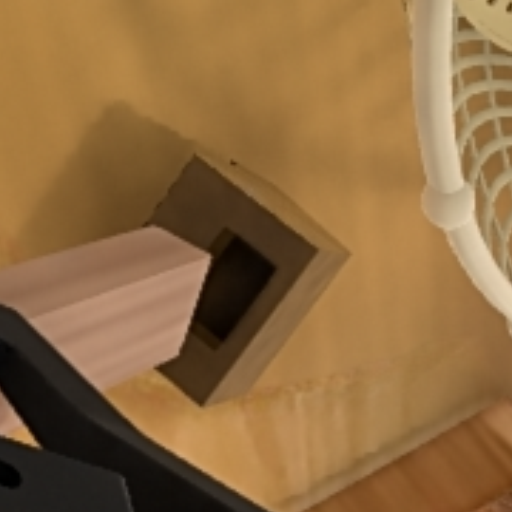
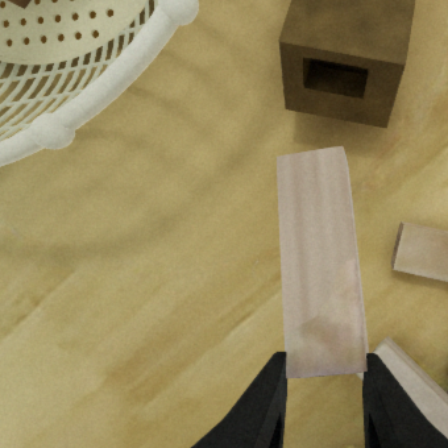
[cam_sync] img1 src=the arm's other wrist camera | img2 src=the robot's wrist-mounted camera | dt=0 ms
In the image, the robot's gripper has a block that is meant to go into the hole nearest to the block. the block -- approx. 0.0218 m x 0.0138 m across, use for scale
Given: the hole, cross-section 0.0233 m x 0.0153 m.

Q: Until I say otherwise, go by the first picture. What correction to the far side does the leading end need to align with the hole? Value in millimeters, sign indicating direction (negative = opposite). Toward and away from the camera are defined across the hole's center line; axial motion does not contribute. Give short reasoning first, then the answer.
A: The first picture: leading end at (166, 290), hole at (220, 289)
The second picture: leading end at (313, 160), hole at (334, 78)
Let g be the gap along the axis, d the offset away from the first picture's camera, and s the offset downward in the first picture
s ≈ 0.0 mm
In the first picture it looks 10.1 mm out along the axis: 0.3 g + 0.95 d = 10.1
In the second picture it looks 25.8 mm out along the axis: 0.74 g + 0.47 d - 0.49 s = 25.8
Solving: g = 35.2 mm, d = -0.5 mm
So: 0.5
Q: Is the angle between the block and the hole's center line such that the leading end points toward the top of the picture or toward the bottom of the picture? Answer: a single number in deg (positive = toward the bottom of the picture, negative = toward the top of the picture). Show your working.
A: Leading end at (166, 290)
30 mm back along its center line: (73, 325)
If it were straight, that would be at (104, 292)
The difference has a component of 32.2 px toward the bottom of the picture
At about 5.99 px/mm, that's 32.2 / 5.99 = 5.4 mm
Its tail end leans asin(5.4 / 30) = 10° that way, so its leading end points toward the top of the picture
So: -10
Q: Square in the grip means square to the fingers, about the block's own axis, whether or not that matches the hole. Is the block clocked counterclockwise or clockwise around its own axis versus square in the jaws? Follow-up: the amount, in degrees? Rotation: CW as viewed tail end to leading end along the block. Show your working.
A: Across its leading end, its midline runs from (150, 339) to (183, 239)
Square in the fingers, that would run from (142, 333) to (192, 245)
So it's rolled about 11° counterclockwise
So: Counterclockwise, 11 degrees
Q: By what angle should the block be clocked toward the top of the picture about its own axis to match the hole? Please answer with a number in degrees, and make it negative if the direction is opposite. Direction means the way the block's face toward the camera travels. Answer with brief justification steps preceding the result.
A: Across its leading end, its midline runs from (150, 339) to (183, 239)
Matched to the hole, that would run from (141, 332) to (192, 246)
So it's rolled about 12° toward the top of the picture
So: -12
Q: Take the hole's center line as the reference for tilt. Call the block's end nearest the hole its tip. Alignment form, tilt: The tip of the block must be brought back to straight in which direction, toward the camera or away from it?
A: The tip must be brought back 12° away from the camera.
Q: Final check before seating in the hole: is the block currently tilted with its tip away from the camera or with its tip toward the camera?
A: It is tilted with its tip 12° toward the camera.
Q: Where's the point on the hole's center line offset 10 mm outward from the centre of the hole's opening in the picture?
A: (206, 289)
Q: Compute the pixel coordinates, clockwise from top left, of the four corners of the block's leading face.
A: (154, 224), (213, 255), (178, 355), (123, 323)
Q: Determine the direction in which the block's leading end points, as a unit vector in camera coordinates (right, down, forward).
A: [0.55, -0.18, 0.82]
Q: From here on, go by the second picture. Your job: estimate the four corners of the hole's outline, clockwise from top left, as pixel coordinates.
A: (302, 56), (368, 69), (363, 99), (303, 87)
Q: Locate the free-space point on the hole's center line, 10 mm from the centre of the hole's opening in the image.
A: (329, 100)
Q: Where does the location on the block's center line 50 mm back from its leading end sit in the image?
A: (325, 315)
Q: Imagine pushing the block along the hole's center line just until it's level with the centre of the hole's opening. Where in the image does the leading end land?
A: (333, 77)
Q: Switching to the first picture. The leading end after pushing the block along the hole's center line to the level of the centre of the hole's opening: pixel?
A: (222, 288)
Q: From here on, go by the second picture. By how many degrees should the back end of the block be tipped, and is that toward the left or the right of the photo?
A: 16°, toward the left.
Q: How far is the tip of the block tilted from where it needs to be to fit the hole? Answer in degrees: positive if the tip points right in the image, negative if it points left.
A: -16°
